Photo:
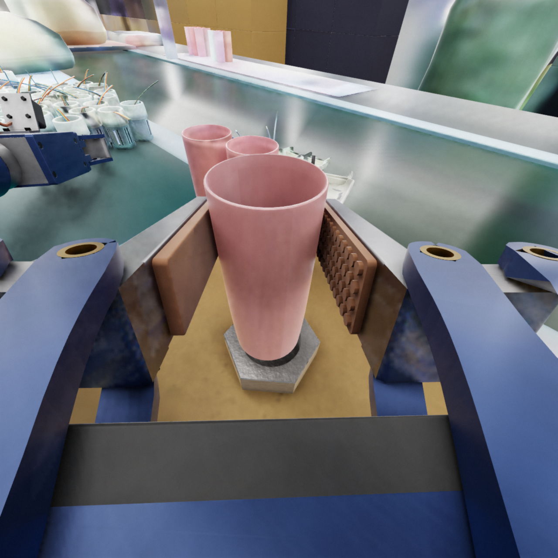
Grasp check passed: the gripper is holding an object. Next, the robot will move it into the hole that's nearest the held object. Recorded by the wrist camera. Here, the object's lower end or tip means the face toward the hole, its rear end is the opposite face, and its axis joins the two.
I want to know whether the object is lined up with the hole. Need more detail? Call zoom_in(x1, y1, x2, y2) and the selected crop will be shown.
zoom_in(150, 150, 440, 440)
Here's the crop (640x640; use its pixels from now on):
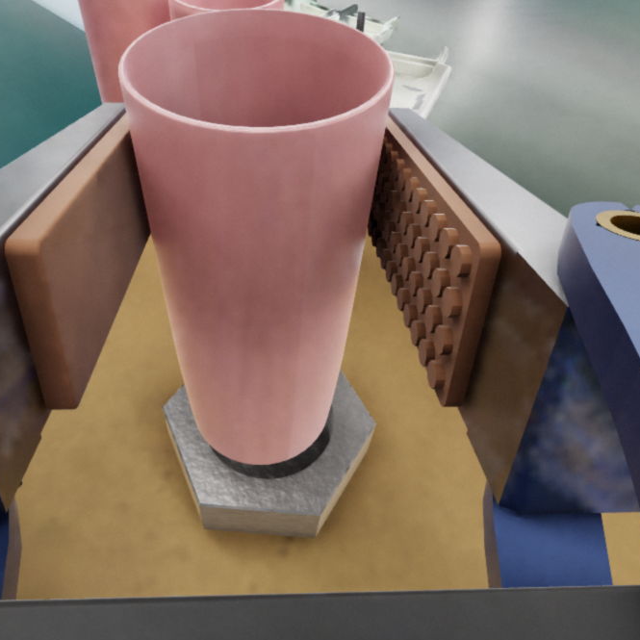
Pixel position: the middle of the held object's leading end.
(261, 401)
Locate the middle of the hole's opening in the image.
(268, 414)
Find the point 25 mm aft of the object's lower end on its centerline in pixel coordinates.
(260, 345)
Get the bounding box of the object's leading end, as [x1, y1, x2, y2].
[193, 347, 328, 466]
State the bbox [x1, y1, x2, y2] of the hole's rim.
[203, 360, 333, 479]
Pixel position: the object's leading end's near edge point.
(259, 466)
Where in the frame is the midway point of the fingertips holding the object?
(259, 166)
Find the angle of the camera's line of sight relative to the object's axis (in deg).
31
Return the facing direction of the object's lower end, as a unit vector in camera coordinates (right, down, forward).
[-0.03, 0.68, 0.73]
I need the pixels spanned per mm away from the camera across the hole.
3.1
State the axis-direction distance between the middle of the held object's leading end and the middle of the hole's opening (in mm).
13.6
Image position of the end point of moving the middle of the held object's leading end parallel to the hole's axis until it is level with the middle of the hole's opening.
(261, 426)
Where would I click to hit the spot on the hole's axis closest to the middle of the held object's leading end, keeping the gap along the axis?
(269, 390)
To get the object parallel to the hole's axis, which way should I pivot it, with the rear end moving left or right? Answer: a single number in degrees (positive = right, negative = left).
1
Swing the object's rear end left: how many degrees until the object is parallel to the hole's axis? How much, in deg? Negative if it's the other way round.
-1
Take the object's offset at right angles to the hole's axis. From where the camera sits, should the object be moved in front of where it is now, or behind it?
behind
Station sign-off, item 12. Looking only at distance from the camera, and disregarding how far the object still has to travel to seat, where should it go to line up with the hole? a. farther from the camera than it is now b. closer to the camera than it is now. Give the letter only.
a
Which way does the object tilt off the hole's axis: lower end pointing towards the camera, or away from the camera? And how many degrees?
1° towards
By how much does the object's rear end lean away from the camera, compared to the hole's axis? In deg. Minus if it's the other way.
1
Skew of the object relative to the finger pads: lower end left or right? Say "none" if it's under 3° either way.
none
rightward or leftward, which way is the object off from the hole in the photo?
leftward
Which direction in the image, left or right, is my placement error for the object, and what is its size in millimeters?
Left, 2.1 mm
